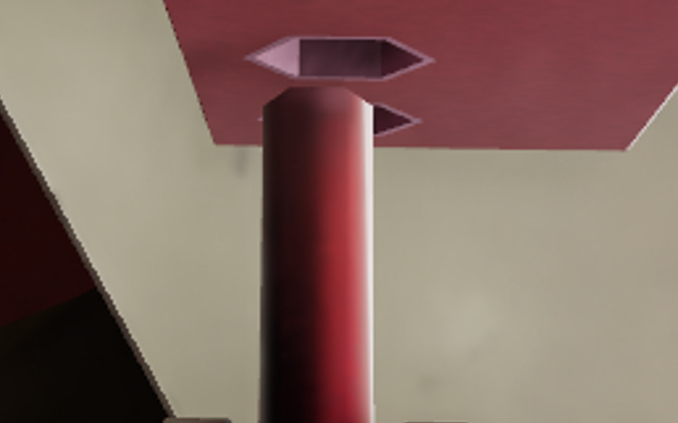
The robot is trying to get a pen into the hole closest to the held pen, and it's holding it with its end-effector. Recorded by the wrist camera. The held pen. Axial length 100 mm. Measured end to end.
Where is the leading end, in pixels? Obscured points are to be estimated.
(317, 86)
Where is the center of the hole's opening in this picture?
(339, 59)
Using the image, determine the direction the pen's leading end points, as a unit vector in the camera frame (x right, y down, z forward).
[0.00, -0.96, 0.28]
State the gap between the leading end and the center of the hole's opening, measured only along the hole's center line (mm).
2.8 mm
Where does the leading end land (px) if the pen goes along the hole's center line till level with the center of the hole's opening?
(318, 58)
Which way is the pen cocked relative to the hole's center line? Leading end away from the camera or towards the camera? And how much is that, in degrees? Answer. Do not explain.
away, 10 deg
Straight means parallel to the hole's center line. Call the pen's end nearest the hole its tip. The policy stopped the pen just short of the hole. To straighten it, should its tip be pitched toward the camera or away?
Its tip should be pitched toward the camera.
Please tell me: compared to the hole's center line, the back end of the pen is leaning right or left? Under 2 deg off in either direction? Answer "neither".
neither
